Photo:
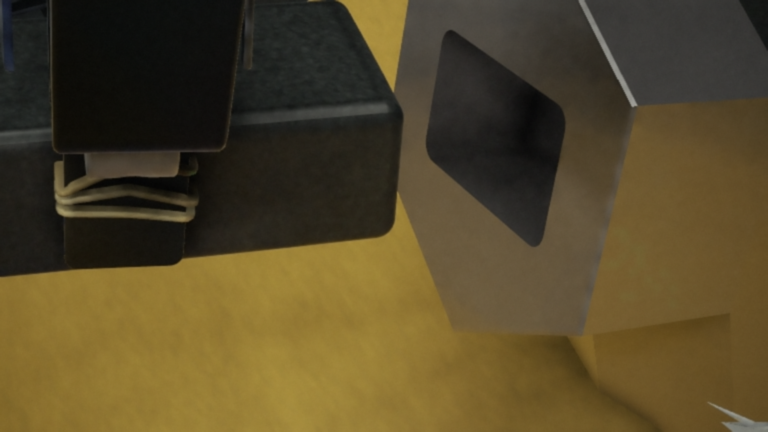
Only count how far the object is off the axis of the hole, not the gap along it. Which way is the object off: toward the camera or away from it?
Toward the camera, 1.9 mm.

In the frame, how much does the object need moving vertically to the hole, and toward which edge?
6.2 mm, toward the bottom edge

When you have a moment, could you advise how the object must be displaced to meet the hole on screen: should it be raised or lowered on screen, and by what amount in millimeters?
Lowered, 6.2 mm

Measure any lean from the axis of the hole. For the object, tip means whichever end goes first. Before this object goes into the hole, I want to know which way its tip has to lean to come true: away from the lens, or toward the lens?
Away from the lens

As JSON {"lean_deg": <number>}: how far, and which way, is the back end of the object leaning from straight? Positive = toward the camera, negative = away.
{"lean_deg": -13}
